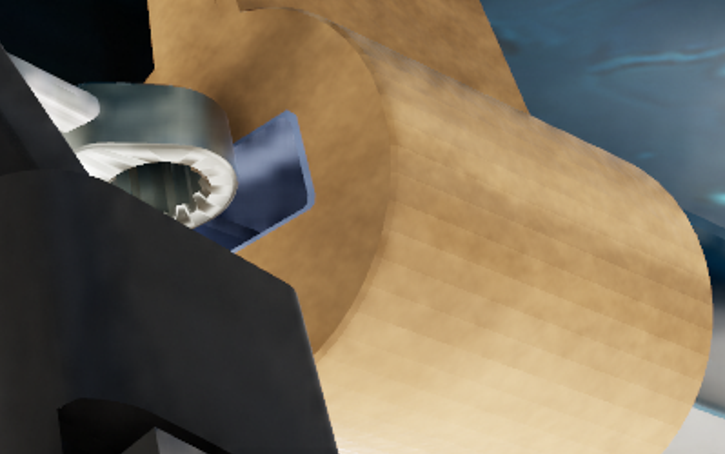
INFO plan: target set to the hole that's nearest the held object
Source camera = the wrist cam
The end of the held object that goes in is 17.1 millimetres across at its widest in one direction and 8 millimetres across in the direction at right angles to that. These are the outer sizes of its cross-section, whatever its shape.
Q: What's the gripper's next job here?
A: Tilt the held object's rear end 3° toward the bottom of the picture and 3° toward the viewer, pivoting on its leading end. Shift the held object 0.002 m toward the viewer. Then slide it straight in.
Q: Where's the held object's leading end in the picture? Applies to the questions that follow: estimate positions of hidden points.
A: x=209, y=188
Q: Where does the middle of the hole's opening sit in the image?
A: x=228, y=200
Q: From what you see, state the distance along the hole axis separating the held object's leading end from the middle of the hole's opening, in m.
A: 0.001
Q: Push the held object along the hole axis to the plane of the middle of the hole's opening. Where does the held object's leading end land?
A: x=217, y=191
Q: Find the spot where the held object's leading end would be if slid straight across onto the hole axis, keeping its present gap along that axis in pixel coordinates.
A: x=220, y=197
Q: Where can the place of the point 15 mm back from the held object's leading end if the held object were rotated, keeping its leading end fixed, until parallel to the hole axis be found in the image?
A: x=105, y=148
